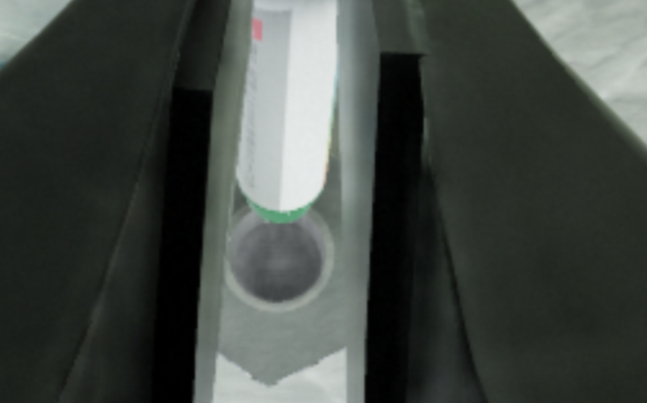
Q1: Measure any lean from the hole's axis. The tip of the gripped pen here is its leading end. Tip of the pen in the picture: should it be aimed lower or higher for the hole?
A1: higher

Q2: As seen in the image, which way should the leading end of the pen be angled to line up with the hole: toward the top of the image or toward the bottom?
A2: top

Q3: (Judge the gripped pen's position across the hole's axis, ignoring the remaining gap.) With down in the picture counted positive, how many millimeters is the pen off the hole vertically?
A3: -7.3 mm

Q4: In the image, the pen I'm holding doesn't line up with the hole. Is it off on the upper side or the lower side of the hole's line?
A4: upper

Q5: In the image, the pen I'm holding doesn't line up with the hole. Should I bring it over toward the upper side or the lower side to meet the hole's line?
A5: lower

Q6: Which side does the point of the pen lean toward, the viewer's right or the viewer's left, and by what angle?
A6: The viewer's left, 2°
